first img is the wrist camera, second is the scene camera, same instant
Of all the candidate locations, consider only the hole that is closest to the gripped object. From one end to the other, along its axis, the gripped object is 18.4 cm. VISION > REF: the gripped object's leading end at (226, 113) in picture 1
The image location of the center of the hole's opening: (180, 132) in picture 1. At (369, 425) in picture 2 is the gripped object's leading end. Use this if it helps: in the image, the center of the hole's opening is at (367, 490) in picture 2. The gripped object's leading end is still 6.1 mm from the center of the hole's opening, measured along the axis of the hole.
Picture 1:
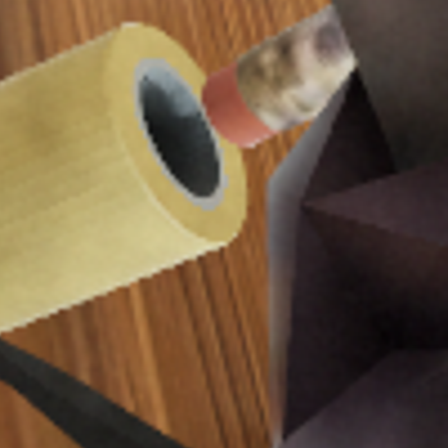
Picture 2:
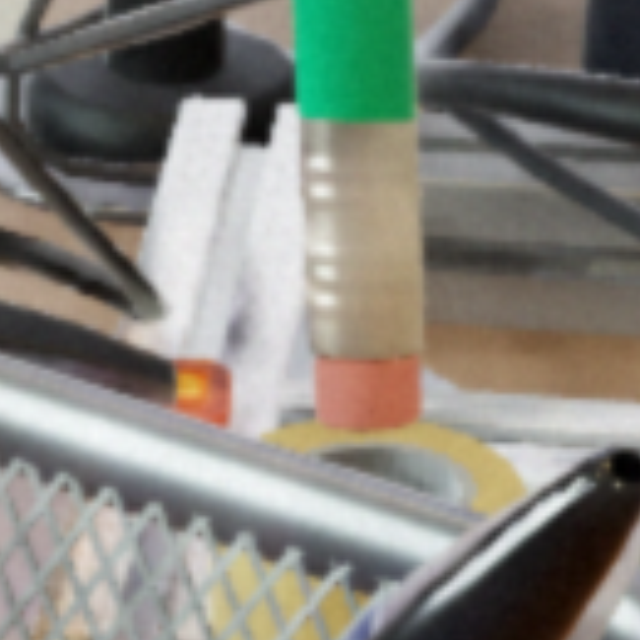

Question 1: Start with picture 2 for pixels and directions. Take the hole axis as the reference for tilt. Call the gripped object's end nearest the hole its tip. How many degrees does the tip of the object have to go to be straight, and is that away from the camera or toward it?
13°, away from the camera

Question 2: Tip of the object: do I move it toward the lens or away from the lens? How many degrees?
Away from the lens, 13°

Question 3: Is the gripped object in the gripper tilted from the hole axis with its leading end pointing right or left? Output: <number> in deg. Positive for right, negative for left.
3

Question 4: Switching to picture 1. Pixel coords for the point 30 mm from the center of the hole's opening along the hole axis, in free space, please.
(411, 29)

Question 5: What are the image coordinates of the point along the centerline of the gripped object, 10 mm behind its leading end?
(289, 78)

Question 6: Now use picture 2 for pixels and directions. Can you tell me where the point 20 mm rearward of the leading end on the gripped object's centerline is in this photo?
(361, 183)

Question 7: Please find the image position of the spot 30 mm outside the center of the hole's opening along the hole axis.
(376, 155)

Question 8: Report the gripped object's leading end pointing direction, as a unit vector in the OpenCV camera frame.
[0.04, 0.95, 0.32]

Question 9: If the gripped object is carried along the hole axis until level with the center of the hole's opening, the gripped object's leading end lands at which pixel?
(367, 491)

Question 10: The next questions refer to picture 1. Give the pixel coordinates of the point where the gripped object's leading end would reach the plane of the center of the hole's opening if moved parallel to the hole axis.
(181, 133)
